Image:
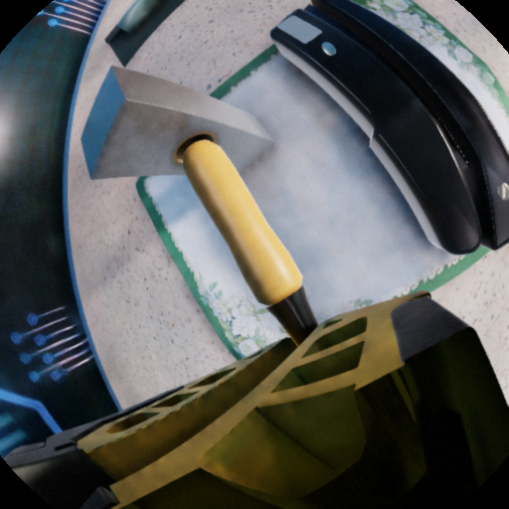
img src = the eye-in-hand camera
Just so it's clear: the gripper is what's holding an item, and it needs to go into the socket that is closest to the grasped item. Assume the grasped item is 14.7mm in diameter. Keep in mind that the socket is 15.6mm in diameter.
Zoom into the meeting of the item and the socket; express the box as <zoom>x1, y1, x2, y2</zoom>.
<zoom>100, 60, 330, 290</zoom>
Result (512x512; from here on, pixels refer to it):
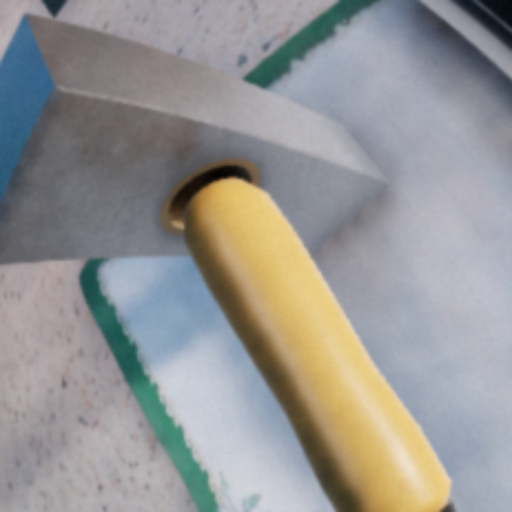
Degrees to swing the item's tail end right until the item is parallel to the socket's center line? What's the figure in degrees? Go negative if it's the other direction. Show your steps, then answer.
Leading end at (215, 200)
50 mm back along its center line: (390, 490)
If it were straight, that would be at (391, 488)
The difference has a component of 2.4 px left
At about 7.66 px/mm, that's 2.4 / 7.66 = 0.3 mm
Its tail end leans asin(0.3 / 50) = 0° that way
Answer: 0
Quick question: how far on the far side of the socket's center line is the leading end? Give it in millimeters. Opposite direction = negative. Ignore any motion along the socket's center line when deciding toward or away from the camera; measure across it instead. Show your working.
Leading end at (215, 200), socket at (210, 198)
Gap along the axis ≈ 5.3 mm
Pushed straight in, it lands at (200, 177)
Its miss has a component of 22.6 px towards the camera
Scale that way ≈ 3.34 px/mm
Offset = 22.6 / 3.34 = 6.8 mm
Answer: -6.8
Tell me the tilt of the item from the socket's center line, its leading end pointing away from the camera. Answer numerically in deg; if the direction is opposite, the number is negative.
3
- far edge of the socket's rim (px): (222, 217)
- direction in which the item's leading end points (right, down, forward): [-0.51, -0.85, 0.11]
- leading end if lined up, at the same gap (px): (224, 220)
